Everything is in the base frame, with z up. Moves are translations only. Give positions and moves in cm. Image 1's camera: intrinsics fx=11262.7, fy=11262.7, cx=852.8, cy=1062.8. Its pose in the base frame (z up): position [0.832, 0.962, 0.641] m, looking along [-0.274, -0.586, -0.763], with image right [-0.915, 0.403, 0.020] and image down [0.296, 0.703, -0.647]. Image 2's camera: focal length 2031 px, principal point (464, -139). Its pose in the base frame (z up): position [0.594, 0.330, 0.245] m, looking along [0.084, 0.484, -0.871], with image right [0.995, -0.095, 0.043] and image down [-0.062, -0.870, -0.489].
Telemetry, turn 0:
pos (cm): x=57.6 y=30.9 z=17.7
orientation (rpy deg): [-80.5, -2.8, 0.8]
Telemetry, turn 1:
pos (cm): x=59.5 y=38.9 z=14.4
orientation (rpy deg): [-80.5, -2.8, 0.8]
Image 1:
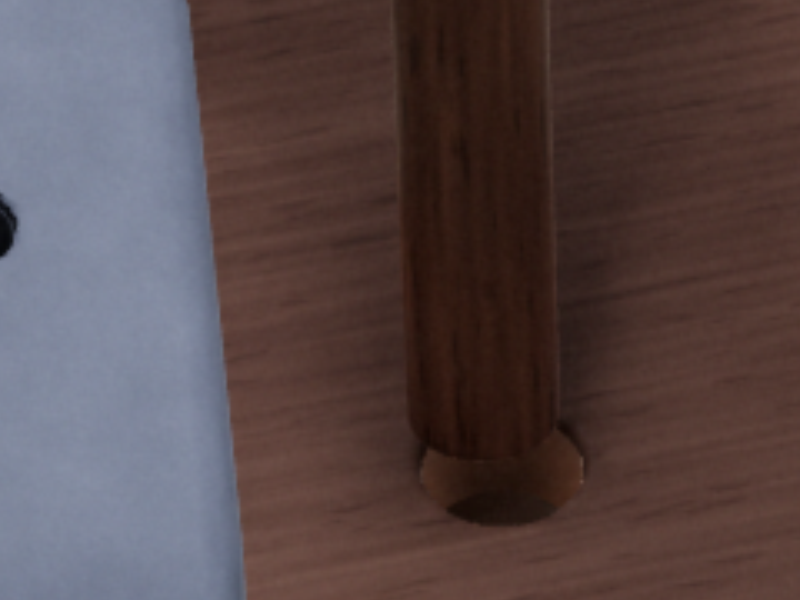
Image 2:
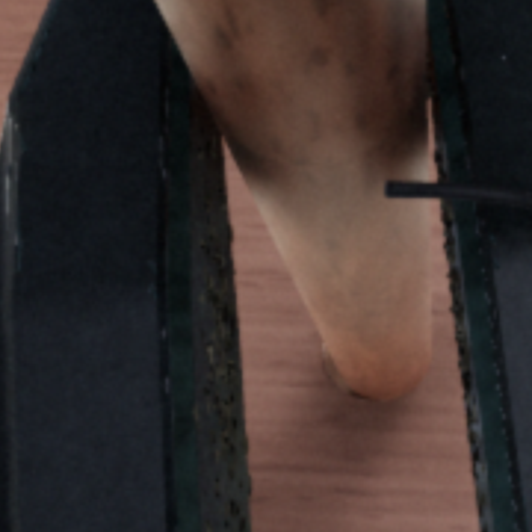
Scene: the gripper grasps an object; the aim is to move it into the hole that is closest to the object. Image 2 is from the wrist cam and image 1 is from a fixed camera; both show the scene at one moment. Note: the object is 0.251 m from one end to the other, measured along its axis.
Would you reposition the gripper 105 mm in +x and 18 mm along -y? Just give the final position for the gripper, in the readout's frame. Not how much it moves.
x=70.0 y=37.1 z=14.4
